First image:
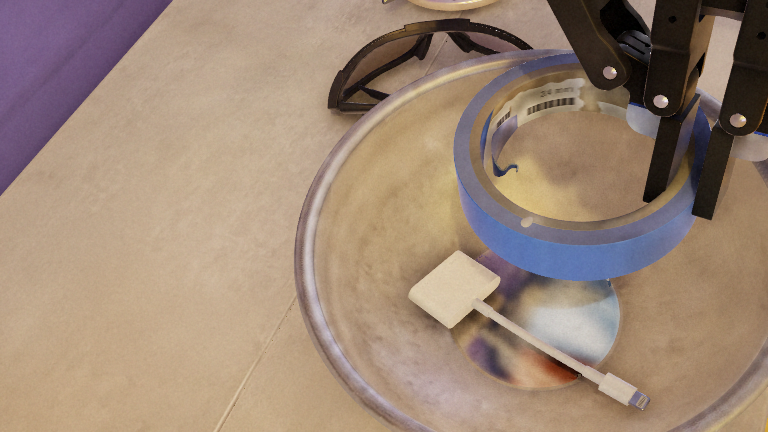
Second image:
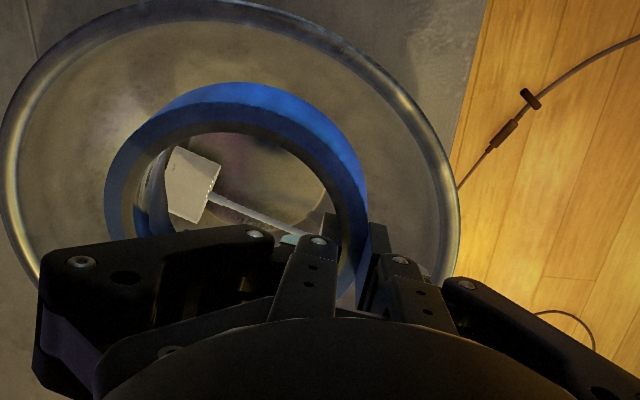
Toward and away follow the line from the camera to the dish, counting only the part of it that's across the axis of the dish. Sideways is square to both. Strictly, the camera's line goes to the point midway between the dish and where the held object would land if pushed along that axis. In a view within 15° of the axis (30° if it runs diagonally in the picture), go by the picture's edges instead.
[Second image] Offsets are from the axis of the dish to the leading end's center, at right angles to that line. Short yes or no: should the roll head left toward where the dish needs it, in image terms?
Yes
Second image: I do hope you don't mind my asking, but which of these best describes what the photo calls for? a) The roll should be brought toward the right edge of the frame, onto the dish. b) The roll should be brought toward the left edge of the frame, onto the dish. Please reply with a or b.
b
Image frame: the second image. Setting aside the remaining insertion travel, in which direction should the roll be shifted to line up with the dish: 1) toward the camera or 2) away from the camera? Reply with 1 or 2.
2
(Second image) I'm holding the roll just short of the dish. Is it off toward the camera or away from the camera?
It's off toward the camera.
